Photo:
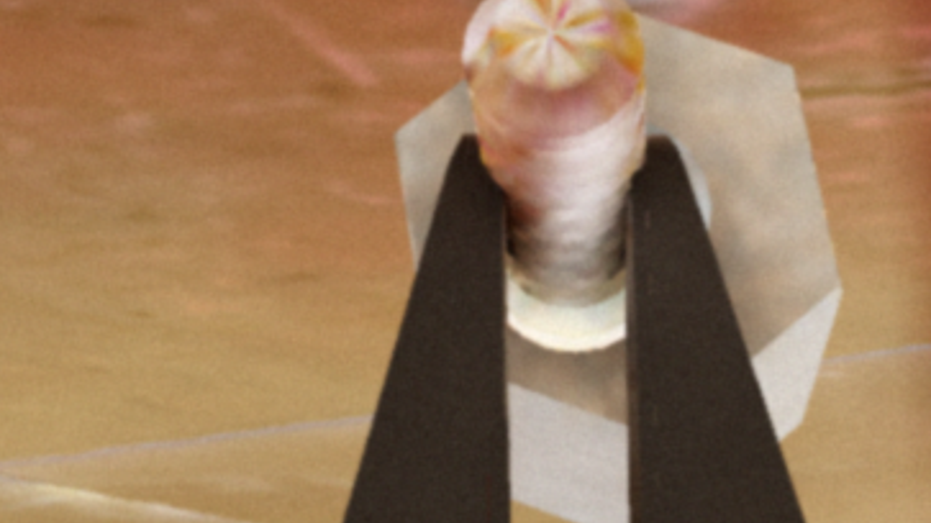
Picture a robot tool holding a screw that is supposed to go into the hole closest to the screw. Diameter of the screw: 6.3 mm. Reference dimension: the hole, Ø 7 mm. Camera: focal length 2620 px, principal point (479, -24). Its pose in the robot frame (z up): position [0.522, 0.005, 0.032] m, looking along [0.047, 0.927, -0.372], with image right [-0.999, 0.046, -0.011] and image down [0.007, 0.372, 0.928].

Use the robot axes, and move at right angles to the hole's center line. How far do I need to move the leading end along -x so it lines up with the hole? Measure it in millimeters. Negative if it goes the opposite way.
1.4
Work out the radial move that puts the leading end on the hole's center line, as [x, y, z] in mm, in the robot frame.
[-1.4, 0.0, -3.1]
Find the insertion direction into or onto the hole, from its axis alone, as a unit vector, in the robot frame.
[0.00, 1.00, 0.00]
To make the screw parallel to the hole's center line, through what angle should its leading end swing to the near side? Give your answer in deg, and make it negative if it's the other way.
-1
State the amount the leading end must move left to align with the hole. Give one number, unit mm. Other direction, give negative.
-1.5
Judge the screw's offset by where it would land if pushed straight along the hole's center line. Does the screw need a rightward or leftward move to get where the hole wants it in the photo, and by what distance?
Rightward, 1.5 mm
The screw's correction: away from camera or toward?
Away from the camera.
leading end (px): (575, 272)
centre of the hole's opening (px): (614, 207)
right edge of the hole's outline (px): (711, 206)
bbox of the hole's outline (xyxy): [518, 115, 711, 301]
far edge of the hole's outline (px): (612, 115)
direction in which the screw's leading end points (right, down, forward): [0.06, 0.38, 0.92]
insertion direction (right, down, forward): [0.05, 0.37, 0.93]
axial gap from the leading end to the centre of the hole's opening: 2.3 mm
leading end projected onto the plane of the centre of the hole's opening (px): (576, 289)
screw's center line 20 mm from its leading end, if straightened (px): (567, 85)
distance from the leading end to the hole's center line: 3.4 mm
